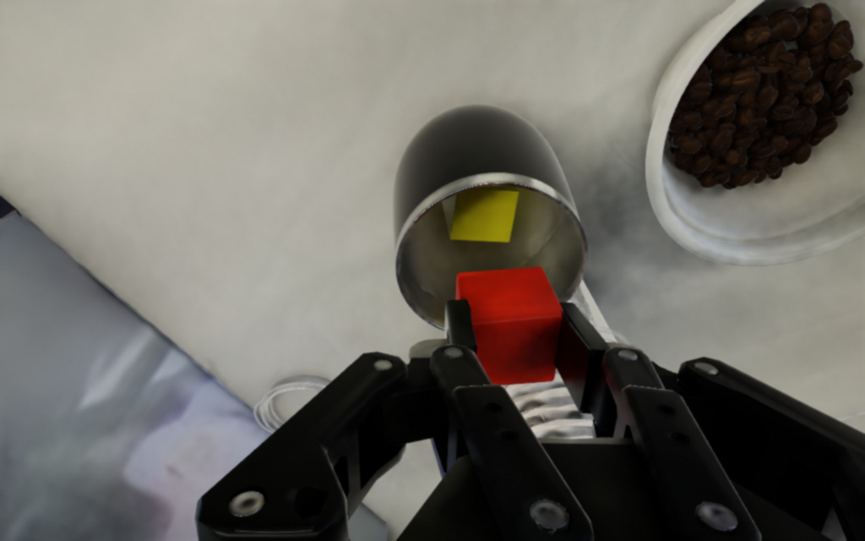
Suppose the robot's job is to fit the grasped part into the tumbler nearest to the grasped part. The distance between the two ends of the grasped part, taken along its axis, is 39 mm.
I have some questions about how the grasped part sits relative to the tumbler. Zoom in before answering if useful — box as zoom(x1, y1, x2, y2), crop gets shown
zoom(360, 100, 680, 420)
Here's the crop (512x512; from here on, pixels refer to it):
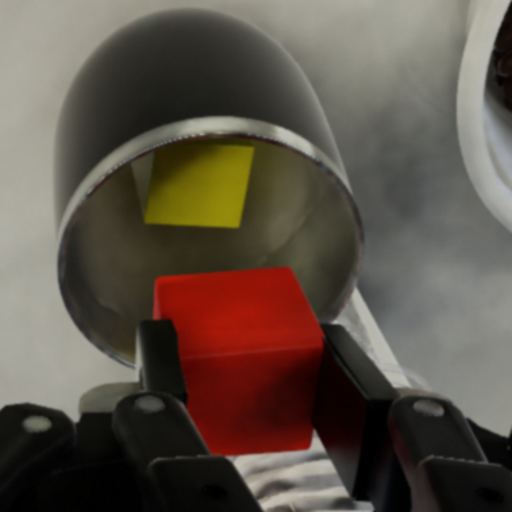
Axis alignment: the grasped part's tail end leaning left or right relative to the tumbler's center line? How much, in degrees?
Right, 1°
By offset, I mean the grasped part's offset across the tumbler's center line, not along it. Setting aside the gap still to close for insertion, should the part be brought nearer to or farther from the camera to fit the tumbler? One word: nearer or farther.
nearer
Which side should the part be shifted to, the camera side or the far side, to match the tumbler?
The camera side, 12 mm.
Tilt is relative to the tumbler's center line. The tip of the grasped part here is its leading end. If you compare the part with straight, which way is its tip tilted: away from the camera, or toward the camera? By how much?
Away from the camera, 3 degrees
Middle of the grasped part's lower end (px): [218, 316]
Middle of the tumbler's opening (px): [210, 270]
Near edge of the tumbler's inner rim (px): [183, 139]
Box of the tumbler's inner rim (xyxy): [63, 136, 358, 377]
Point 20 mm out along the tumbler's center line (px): [219, 319]
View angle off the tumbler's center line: 36°
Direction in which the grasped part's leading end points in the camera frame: [-0.01, -0.53, 0.85]
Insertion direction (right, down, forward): [-0.02, -0.58, 0.82]
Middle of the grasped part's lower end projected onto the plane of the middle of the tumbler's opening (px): [216, 305]
